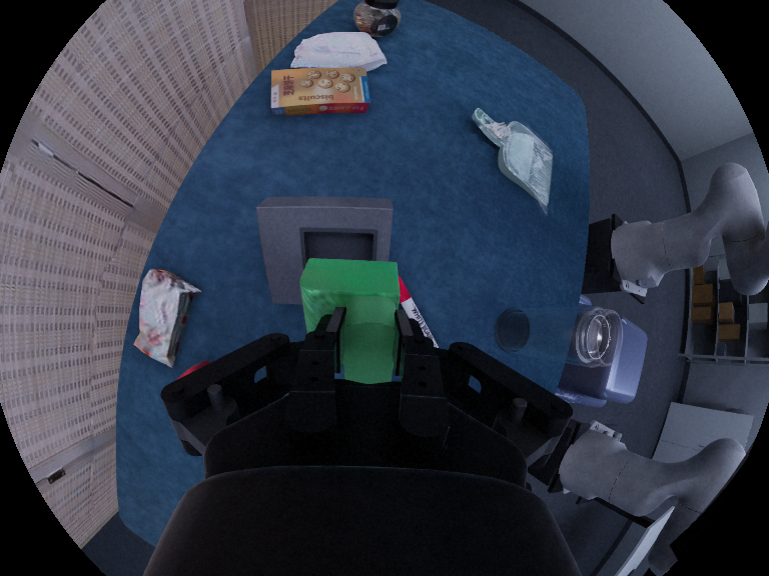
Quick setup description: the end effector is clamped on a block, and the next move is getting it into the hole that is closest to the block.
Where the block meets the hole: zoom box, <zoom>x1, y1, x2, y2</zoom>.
<zoom>220, 130, 480, 390</zoom>
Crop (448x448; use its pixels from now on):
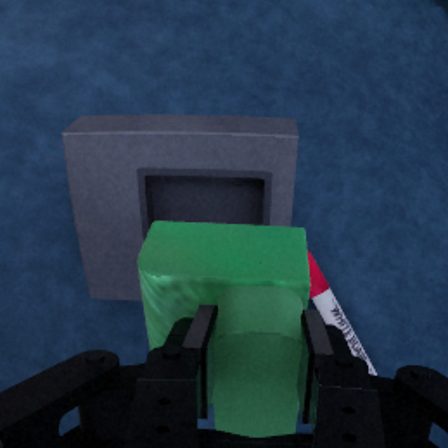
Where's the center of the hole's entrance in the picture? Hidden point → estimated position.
(204, 232)
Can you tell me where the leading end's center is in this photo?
(228, 288)
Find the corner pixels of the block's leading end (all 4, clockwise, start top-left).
(152, 219), (305, 225), (292, 345), (165, 339)
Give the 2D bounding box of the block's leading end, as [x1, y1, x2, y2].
[152, 219, 305, 345]
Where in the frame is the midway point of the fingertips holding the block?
(257, 342)
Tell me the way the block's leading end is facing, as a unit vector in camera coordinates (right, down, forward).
[-0.01, -0.58, 0.81]
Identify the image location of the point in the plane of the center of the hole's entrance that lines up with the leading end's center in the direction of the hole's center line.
(236, 216)
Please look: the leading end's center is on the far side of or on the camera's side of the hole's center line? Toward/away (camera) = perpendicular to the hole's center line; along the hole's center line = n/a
camera's side
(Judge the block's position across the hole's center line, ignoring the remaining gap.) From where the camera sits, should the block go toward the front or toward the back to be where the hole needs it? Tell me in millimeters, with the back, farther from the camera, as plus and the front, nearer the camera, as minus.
+13 mm
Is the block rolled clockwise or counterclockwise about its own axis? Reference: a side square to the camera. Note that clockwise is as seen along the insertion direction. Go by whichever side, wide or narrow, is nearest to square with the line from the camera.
counterclockwise
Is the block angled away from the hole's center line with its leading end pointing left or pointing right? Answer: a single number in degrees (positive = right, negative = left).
1
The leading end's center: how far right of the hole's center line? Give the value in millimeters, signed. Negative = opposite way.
15
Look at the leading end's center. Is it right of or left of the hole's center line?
right
